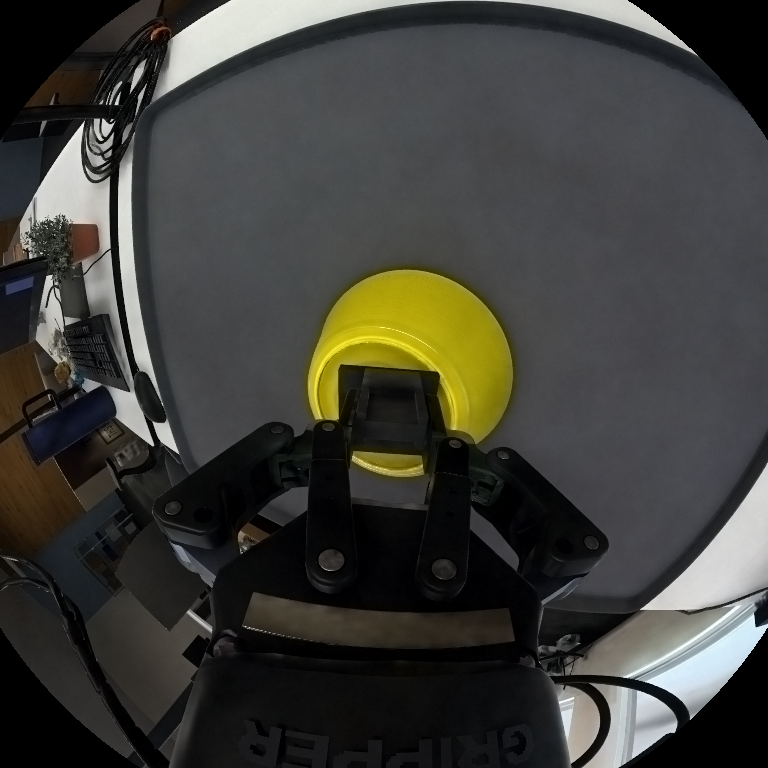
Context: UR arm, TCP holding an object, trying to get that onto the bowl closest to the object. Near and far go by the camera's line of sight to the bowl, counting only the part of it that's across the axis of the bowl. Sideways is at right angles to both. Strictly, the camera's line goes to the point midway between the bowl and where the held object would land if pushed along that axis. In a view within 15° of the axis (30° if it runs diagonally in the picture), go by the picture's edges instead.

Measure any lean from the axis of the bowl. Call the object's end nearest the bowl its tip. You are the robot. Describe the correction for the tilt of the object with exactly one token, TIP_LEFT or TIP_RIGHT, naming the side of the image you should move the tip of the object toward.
TIP_RIGHT
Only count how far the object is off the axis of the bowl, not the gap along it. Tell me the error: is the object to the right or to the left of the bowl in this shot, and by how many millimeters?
To the right, 3.6 millimeters
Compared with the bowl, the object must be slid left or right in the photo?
Left
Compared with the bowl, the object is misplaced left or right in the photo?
Right
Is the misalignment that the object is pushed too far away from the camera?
No
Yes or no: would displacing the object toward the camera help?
No
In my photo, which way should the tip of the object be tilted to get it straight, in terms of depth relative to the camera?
Toward the camera
